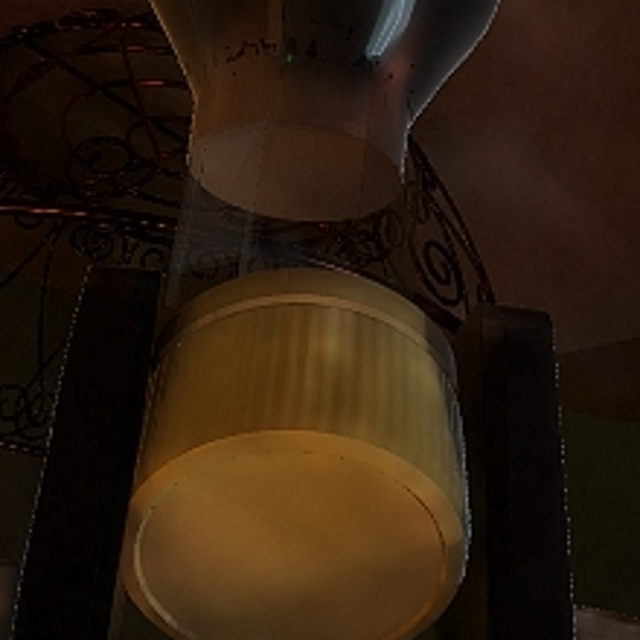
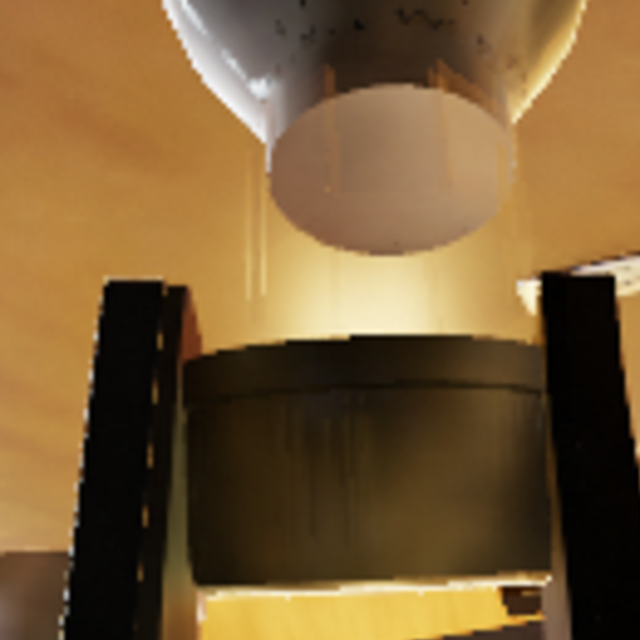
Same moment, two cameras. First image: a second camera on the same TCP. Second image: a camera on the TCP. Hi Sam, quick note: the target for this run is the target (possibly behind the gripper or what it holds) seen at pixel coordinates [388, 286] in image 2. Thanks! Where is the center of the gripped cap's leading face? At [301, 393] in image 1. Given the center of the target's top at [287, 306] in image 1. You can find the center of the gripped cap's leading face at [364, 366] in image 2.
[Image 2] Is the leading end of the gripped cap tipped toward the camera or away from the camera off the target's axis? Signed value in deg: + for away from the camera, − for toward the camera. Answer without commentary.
-27
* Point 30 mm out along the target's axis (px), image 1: [249, 616]
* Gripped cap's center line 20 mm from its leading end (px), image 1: [291, 565]
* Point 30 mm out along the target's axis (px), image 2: [407, 569]
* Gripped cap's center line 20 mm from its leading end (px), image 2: [375, 589]
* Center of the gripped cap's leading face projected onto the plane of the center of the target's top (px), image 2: [360, 288]
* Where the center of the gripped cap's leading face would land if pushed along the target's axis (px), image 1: [310, 309]

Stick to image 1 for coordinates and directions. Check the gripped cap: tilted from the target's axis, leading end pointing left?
Yes

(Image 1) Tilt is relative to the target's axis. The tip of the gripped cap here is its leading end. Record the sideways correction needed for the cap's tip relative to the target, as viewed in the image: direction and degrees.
Right, 2°
